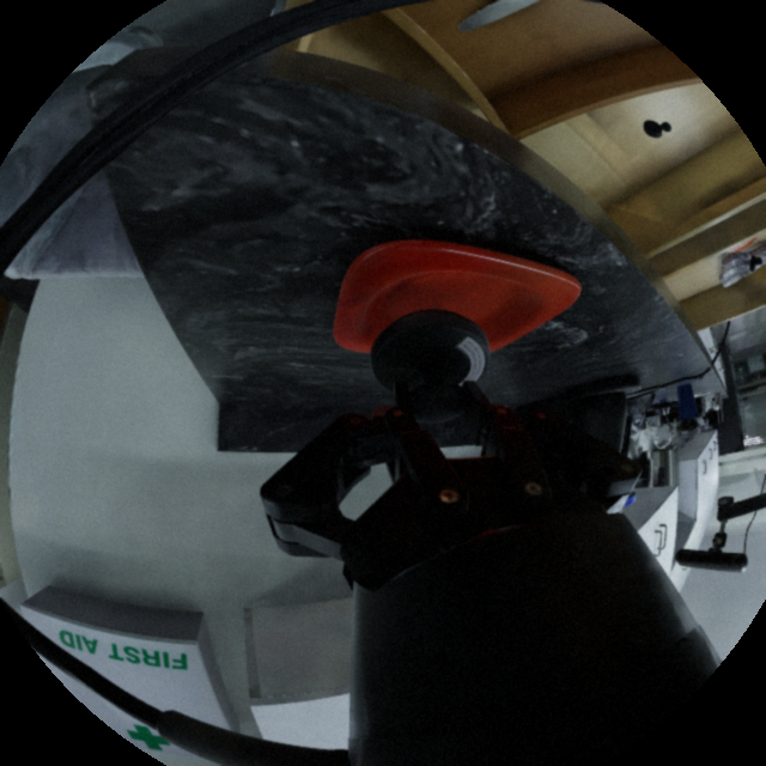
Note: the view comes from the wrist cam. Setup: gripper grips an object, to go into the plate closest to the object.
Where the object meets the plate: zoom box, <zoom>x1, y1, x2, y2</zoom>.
<zoom>190, 130, 590, 530</zoom>
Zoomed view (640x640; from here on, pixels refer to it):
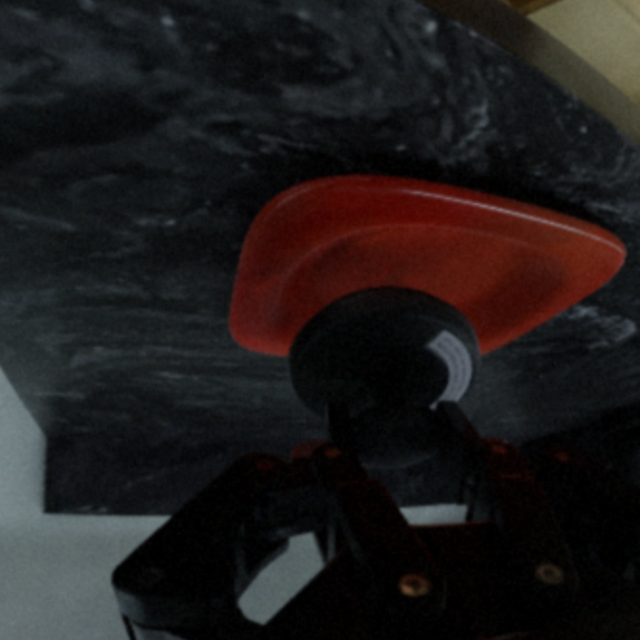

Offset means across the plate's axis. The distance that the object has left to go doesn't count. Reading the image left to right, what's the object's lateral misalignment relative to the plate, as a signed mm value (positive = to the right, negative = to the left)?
-15.1 mm

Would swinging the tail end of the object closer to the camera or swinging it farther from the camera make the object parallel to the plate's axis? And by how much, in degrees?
farther, 25°

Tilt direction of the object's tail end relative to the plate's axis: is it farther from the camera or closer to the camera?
closer

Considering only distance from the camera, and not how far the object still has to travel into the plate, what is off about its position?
It is too close to the camera

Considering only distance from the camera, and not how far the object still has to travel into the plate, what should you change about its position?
Move it farther from the camera

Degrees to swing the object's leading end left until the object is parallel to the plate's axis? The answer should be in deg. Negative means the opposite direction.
-4

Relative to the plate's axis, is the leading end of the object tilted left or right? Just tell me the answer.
left
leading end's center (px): [382, 351]
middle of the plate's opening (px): [414, 308]
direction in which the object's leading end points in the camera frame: [-0.01, -0.79, 0.61]
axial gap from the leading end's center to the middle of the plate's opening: 0.0201 m
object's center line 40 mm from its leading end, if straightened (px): [390, 451]
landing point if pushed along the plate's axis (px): [378, 305]
